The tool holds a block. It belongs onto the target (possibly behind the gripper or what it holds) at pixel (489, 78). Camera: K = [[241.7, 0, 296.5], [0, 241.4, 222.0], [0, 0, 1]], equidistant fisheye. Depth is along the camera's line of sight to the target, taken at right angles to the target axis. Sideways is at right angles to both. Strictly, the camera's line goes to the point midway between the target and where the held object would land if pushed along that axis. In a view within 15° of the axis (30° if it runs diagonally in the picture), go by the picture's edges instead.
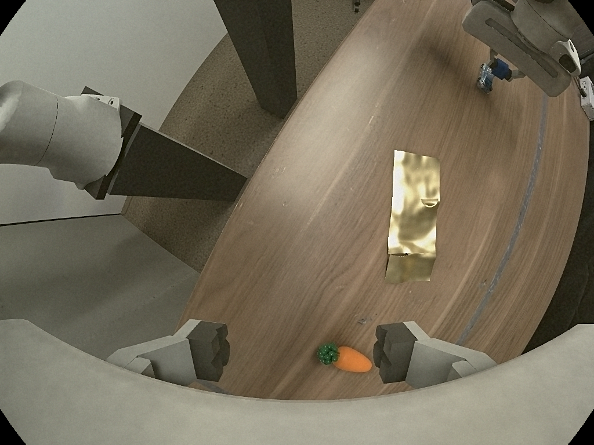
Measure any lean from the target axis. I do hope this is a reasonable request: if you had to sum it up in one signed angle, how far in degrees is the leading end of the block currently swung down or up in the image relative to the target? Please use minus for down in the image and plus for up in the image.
-9°
